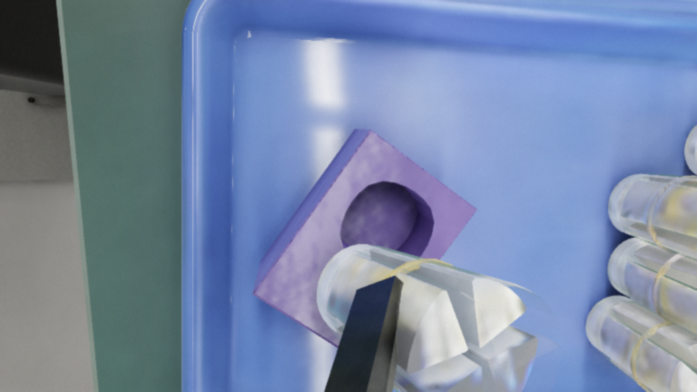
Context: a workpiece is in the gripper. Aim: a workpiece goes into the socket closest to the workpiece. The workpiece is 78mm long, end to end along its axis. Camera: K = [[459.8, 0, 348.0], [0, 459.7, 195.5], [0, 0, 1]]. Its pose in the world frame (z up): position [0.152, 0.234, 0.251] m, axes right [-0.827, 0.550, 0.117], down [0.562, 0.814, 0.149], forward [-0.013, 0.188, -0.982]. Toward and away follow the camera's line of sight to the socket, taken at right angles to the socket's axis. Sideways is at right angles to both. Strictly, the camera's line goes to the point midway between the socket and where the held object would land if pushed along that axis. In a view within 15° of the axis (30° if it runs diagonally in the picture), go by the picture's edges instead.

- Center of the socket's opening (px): (387, 228)
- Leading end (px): (357, 288)
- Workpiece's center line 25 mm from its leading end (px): (391, 307)
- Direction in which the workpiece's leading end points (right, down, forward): [-0.45, -0.08, 0.89]
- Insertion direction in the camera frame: [-0.12, -0.15, 0.98]
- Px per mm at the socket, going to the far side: 2.2
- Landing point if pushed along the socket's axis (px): (350, 271)
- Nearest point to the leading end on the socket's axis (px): (398, 240)

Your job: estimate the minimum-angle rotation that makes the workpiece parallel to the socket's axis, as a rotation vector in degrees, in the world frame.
[8, 18, 0]

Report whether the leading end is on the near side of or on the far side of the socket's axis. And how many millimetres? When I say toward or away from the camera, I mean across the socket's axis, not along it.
8.2 mm to the far side

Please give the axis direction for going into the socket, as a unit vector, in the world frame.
[0.00, 0.00, -1.00]

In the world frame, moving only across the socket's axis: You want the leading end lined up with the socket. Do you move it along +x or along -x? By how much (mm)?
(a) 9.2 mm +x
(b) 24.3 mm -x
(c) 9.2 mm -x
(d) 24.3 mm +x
b

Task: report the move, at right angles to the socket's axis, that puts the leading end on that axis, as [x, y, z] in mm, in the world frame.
[-24.3, -7.0, 0.0]

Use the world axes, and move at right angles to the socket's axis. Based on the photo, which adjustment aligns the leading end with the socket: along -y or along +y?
-y

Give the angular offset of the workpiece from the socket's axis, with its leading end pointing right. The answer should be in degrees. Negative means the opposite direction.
-19

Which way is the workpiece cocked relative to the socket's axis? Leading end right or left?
Left
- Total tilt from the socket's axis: 20°
